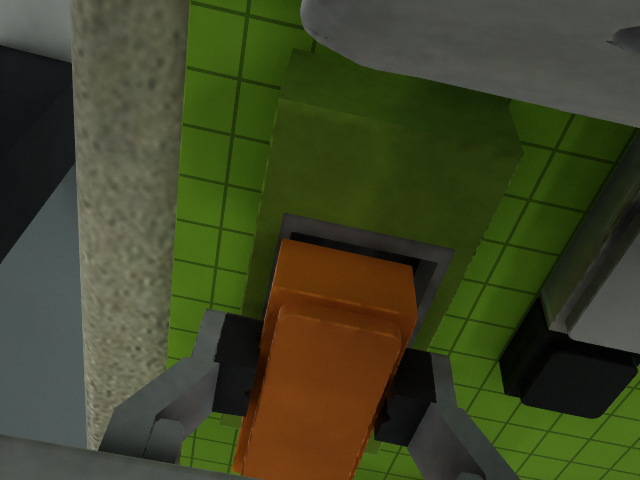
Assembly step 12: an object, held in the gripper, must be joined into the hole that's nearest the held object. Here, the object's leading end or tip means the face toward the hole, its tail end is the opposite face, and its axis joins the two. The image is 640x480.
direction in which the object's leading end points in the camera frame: [0.06, -0.54, 0.84]
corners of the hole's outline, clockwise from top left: [291, 231], [438, 262], [367, 422], [252, 400]
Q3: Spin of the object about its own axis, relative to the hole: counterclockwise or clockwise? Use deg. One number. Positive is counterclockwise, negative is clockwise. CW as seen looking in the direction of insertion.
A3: 0
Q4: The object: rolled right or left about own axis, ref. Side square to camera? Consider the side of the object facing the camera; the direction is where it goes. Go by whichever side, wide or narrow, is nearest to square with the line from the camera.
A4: right
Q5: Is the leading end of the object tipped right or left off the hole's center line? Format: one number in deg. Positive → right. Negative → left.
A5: -1
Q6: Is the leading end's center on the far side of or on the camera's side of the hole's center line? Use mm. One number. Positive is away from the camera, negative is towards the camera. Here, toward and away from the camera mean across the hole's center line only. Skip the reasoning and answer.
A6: -2.3
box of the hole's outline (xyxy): [252, 231, 438, 422]
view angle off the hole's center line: 48 degrees
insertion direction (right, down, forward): [0.08, -0.63, 0.77]
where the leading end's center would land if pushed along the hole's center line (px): [321, 332]
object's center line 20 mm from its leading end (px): [314, 406]
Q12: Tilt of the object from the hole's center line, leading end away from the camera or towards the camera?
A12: away
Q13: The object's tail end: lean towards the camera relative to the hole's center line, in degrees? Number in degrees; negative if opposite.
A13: +6
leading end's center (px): [319, 348]
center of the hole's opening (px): [334, 339]
